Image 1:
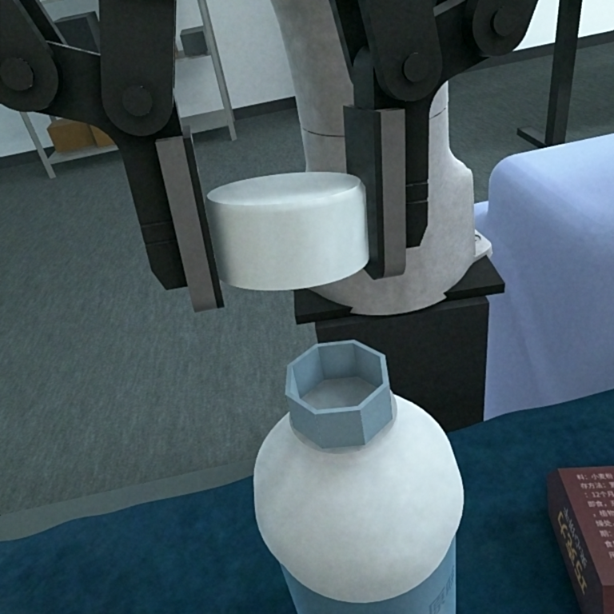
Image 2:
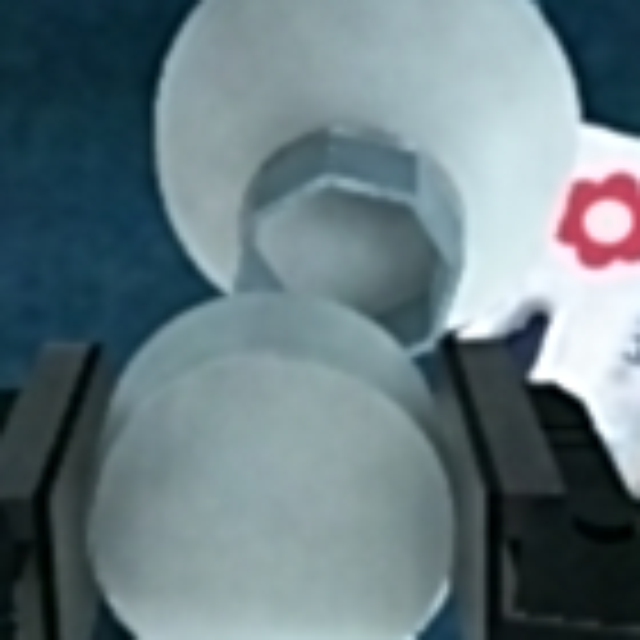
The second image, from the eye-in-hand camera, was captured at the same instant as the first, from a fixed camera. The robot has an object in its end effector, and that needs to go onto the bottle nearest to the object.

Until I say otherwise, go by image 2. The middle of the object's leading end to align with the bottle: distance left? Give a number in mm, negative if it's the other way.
-6
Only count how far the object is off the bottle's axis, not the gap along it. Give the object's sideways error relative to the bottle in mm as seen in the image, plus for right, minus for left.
-6 mm
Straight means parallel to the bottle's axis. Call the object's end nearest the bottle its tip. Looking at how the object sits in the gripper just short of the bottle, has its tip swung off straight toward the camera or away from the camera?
Its tip has swung 11.4° away from the camera.
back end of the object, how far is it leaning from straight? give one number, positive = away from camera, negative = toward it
-11.4°
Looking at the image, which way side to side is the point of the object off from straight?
Left
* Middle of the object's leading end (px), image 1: (292, 261)
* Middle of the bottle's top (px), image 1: (335, 374)
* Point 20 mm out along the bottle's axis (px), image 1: (325, 317)
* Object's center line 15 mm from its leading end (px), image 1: (285, 197)
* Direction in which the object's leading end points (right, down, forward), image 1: [0.09, 0.91, 0.40]
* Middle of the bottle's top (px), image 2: (345, 280)
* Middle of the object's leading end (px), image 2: (272, 453)
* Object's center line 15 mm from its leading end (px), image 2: (272, 519)
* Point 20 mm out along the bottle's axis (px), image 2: (335, 361)
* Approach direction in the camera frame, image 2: [0.15, -0.36, 0.92]
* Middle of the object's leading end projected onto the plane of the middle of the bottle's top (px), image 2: (302, 280)
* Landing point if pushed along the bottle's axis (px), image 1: (316, 379)
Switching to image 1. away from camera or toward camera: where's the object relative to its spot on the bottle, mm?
toward camera, 1 mm
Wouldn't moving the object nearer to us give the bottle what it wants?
No
